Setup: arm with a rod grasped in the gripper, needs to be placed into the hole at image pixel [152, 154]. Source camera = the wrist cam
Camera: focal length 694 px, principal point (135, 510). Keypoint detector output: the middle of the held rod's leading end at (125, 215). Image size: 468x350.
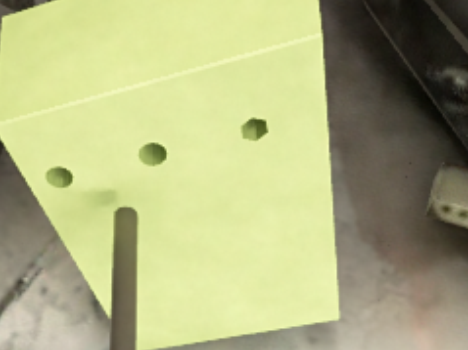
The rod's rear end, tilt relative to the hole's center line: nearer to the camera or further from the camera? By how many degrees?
4° nearer
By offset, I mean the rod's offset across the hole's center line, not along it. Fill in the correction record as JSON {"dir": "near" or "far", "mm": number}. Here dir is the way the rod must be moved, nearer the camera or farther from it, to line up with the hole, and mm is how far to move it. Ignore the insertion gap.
{"dir": "near", "mm": 9.6}
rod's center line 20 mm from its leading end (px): (124, 287)
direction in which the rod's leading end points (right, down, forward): [0.01, -0.92, 0.38]
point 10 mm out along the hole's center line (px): (152, 192)
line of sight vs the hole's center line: 45°
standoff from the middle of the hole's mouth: 7.7 mm
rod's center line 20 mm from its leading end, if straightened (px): (125, 291)
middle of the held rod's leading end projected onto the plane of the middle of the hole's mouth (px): (126, 188)
